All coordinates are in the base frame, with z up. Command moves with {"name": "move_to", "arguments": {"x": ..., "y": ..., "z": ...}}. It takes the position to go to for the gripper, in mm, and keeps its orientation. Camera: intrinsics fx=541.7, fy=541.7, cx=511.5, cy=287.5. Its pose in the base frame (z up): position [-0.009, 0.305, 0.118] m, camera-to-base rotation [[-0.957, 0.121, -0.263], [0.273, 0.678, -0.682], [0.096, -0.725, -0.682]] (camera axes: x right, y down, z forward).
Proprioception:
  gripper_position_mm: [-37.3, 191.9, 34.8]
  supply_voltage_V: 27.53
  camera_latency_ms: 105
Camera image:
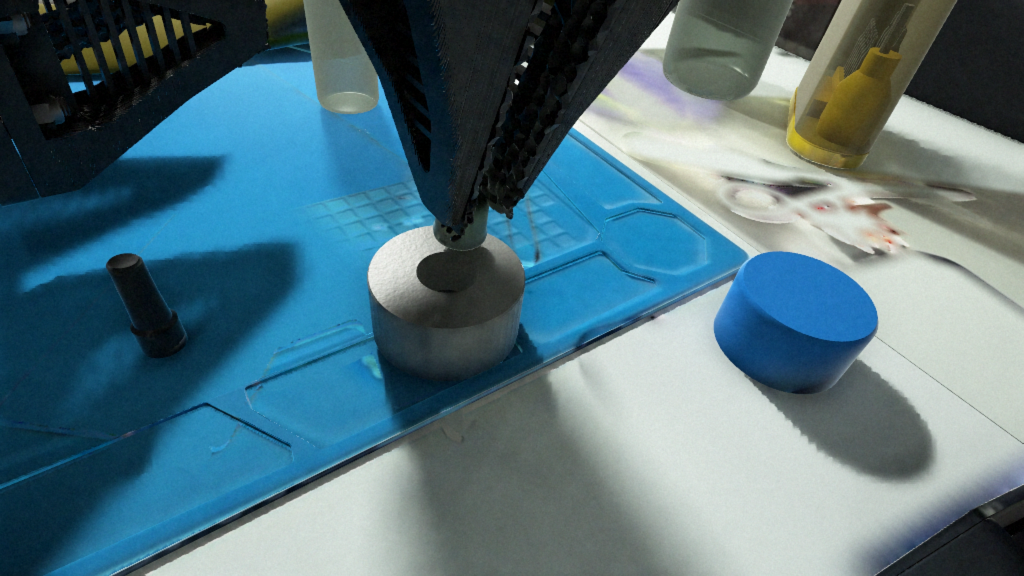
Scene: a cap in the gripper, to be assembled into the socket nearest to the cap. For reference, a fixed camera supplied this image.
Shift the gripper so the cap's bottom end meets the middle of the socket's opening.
{"name": "move_to", "arguments": {"x": -31.9, "y": 202.3, "z": 30.2}}
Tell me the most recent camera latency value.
105 ms
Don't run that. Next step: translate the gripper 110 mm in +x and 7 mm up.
{"name": "move_to", "arguments": {"x": 72.7, "y": 191.9, "z": 41.8}}
